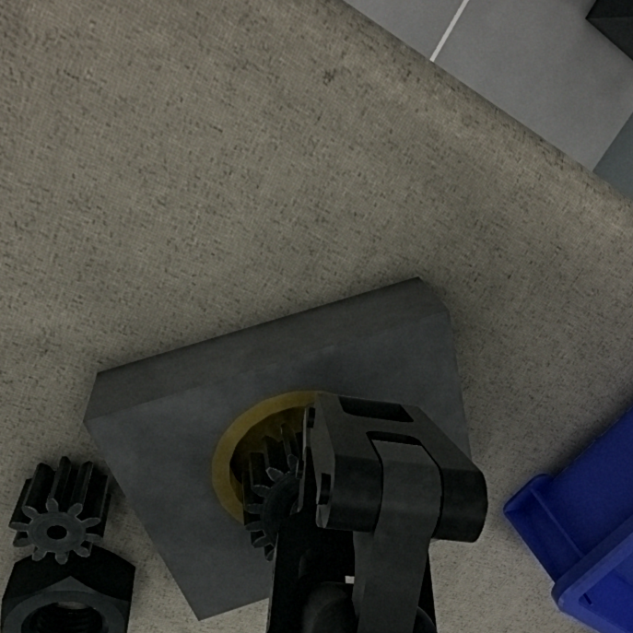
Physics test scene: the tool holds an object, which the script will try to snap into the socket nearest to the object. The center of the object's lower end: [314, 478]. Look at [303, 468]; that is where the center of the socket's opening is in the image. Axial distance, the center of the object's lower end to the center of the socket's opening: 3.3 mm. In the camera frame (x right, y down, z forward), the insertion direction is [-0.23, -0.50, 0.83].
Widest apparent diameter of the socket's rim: 147 px
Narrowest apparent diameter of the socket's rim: 116 px
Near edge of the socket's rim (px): [288, 408]
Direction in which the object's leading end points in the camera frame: [-0.22, -0.44, 0.87]
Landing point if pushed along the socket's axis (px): [313, 473]
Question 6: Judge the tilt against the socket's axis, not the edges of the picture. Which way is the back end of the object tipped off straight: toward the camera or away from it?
The back end is tipped toward the camera.
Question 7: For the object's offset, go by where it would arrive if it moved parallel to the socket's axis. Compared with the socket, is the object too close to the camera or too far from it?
Too far
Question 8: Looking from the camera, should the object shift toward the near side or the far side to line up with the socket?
Near side
